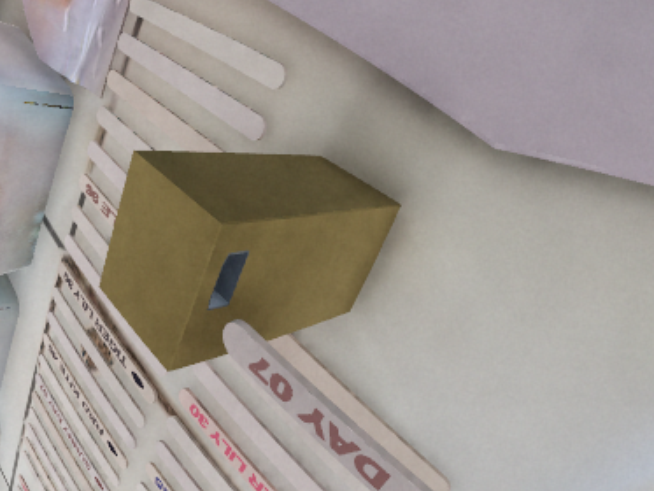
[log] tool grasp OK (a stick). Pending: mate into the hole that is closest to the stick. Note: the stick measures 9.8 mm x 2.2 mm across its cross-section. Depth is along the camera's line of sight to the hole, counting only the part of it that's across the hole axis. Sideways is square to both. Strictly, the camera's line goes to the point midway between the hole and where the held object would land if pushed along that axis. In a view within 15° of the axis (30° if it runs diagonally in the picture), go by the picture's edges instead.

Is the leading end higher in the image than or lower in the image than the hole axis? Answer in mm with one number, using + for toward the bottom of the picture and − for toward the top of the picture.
7.4
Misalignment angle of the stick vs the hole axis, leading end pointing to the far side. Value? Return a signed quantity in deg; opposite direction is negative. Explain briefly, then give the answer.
If it were straight, the stick would be seen about 61° from end-on
It's seen about 64° from end-on
Its back end leans 64 - 61 = 3° to the far side, so its leading end points to the near side
Answer: -3
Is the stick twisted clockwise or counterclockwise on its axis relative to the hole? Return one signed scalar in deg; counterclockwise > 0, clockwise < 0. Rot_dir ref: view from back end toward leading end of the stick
12
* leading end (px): [226, 328]
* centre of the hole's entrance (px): [227, 281]
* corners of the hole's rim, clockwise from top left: [226, 255], [248, 252], [228, 304], [206, 309]
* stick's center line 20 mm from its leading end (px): [292, 392]
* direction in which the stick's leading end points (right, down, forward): [-0.62, -0.48, 0.62]
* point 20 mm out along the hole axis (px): [290, 338]
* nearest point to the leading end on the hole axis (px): [248, 300]
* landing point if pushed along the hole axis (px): [206, 307]
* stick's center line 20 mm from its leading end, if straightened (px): [291, 390]
